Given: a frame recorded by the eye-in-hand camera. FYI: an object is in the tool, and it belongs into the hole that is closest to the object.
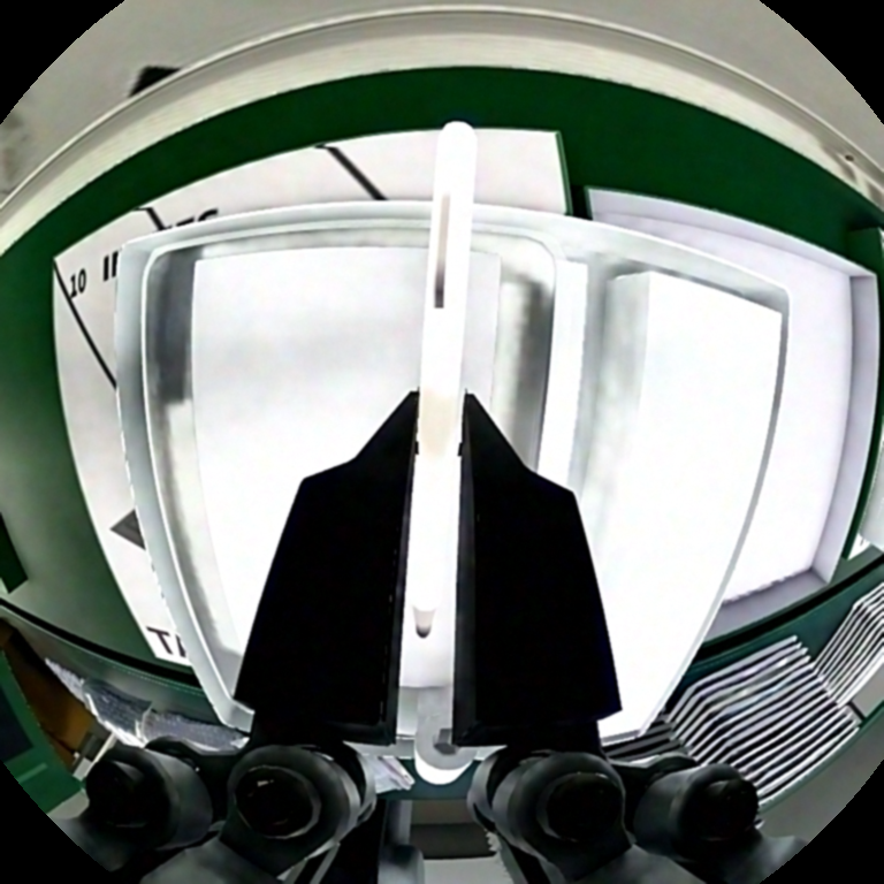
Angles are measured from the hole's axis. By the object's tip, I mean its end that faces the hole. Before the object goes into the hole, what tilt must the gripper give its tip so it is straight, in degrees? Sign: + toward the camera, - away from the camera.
-15°

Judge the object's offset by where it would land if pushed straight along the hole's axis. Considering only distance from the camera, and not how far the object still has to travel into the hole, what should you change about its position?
Move it closer to the camera

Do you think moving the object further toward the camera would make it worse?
No

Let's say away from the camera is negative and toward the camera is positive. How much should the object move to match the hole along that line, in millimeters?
+24.8 mm

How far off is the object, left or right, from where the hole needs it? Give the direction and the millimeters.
11.1 mm left

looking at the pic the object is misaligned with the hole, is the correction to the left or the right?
to the right
